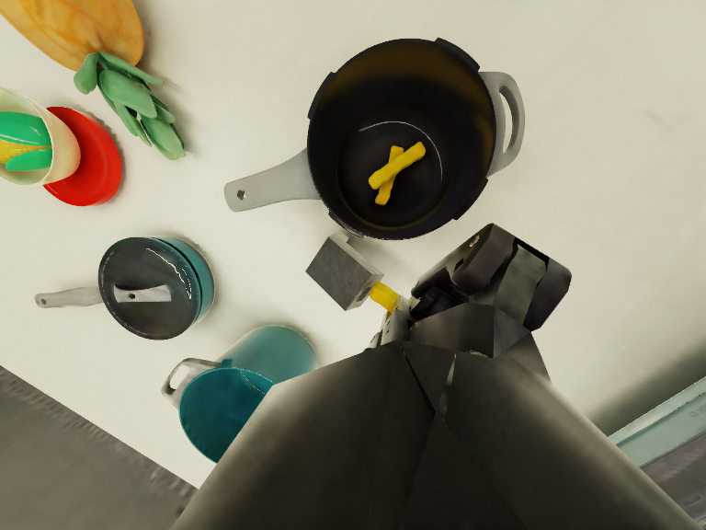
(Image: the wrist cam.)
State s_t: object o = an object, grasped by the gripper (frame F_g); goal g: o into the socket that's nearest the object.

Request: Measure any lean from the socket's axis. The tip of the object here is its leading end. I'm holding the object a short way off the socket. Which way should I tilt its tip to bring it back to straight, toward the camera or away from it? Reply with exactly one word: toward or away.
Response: away
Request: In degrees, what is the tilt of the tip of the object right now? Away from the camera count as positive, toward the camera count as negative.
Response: -6°
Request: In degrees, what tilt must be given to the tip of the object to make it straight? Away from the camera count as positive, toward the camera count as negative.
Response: +6°
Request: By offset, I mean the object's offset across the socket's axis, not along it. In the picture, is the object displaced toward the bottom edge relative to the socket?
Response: No
